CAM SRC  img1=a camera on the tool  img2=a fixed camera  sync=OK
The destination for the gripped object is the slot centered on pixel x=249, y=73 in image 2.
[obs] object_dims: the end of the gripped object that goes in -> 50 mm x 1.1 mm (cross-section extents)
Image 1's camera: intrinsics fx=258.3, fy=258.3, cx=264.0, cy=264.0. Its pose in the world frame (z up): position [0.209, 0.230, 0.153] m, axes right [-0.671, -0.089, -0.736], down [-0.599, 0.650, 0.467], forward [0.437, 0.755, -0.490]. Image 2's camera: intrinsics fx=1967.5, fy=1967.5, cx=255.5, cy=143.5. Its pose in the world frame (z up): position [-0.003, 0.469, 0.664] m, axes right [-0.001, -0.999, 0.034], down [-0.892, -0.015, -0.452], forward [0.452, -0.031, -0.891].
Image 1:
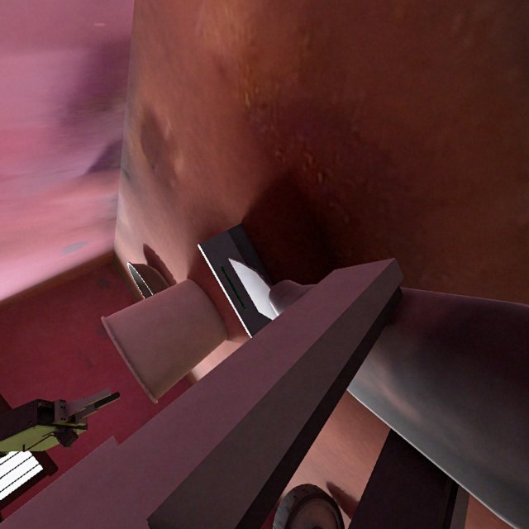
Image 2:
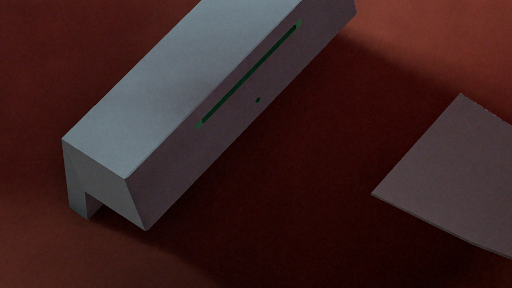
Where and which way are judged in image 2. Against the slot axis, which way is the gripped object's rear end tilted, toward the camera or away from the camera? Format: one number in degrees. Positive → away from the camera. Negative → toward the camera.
0
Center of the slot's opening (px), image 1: (233, 287)

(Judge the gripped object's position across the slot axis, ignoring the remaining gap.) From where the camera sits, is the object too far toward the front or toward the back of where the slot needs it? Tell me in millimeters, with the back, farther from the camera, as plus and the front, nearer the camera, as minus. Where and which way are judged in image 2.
+6.4 mm

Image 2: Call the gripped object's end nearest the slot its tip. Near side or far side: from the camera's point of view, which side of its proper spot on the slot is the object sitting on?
Far side
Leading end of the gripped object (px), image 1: (244, 285)
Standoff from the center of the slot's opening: 67.2 mm
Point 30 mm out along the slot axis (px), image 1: (239, 291)
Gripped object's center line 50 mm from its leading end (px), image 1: (261, 293)
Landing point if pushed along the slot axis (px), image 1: (230, 278)
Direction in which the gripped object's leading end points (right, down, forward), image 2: [-0.75, -0.44, 0.50]
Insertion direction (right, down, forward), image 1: [-0.28, -0.03, 0.96]
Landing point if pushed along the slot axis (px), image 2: (268, 59)
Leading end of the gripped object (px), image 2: (416, 143)
